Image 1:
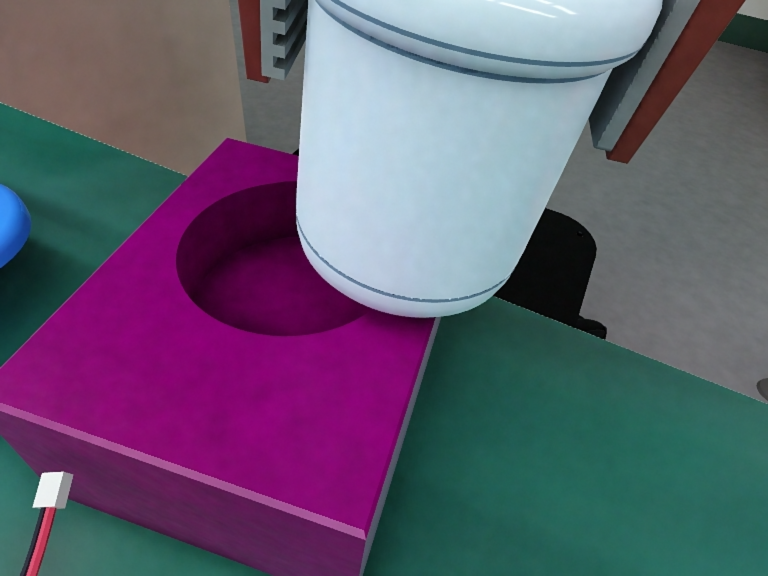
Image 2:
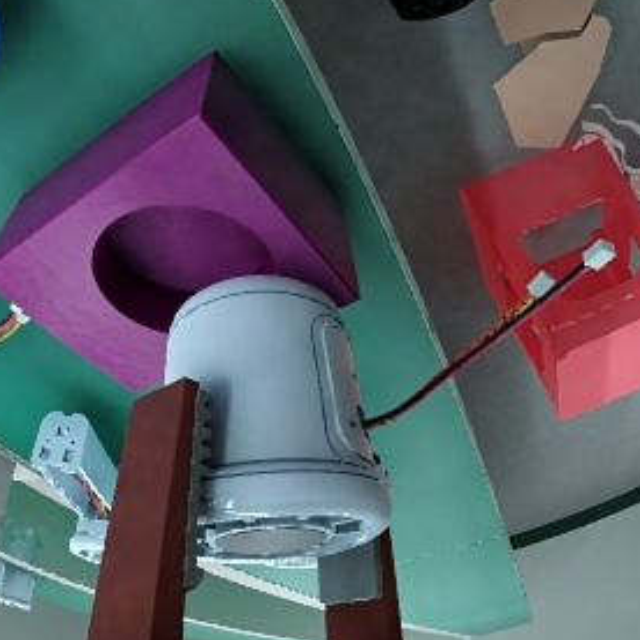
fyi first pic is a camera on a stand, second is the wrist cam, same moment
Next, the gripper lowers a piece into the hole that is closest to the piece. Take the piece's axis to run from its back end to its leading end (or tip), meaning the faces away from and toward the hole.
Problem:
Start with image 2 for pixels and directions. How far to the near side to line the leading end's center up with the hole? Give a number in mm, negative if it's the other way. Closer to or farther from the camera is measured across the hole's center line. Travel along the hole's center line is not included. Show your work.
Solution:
Image 2: leading end at (256, 327), hole at (182, 278)
Image 1: leading end at (404, 242), hole at (292, 247)
Let g be the gap along the axis, d the offset away from image 2's camera, and s the offset to the right in image 2
s ≈ 22.2 mm
In image 2 it looks 10.8 mm out along the axis: 0.72 g + 0.69 d - 0.07 s = 10.8
In image 1 it looks 0.3 mm out along the axis: 0.73 g - 0.63 d + 0.27 s = 0.3
Solving: g = 4.0 mm, d = 13.7 mm
Answer: 13.7

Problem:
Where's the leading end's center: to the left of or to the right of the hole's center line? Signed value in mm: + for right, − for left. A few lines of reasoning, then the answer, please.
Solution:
Leading end at (256, 327), hole at (182, 278)
Gap along the axis ≈ 4.1 mm
Pushed straight in, it lands at (256, 316)
Its miss has a component of 77.3 px right
Scale that way ≈ 3.48 px/mm
Offset = 77.3 / 3.48 = 22.2 mm
Answer: 22.2

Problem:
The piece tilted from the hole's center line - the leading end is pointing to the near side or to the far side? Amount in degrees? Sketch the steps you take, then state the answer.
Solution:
Leading end at (256, 327)
50 mm back along its center line: (267, 489)
If it were straight, that would be at (253, 486)
The difference has a component of 2.7 px to the far side
At about 1.55 px/mm, that's 2.7 / 1.55 = 1.7 mm
Its back end leans asin(1.7 / 50) = 2° that way, so its leading end points to the near side
Answer: 2° to the near side

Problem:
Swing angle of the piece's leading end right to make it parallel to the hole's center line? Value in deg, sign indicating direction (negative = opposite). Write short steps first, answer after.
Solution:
Leading end at (256, 327)
50 mm back along its center line: (267, 489)
If it were straight, that would be at (253, 486)
The difference has a component of 15.2 px right
At about 4.25 px/mm, that's 15.2 / 4.25 = 3.6 mm
Its back end leans asin(3.6 / 50) = 4° that way, so its leading end points left
Answer: 4
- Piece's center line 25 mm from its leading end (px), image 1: (428, 150)
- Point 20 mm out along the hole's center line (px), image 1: (289, 177)
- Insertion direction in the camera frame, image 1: [-0.09, 0.68, 0.73]
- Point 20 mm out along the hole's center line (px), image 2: (173, 333)
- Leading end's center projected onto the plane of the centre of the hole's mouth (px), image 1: (402, 255)

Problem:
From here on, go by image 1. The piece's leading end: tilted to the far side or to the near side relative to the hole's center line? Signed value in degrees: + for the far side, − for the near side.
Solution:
0

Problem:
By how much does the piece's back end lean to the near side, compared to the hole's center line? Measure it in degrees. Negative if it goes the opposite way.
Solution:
0
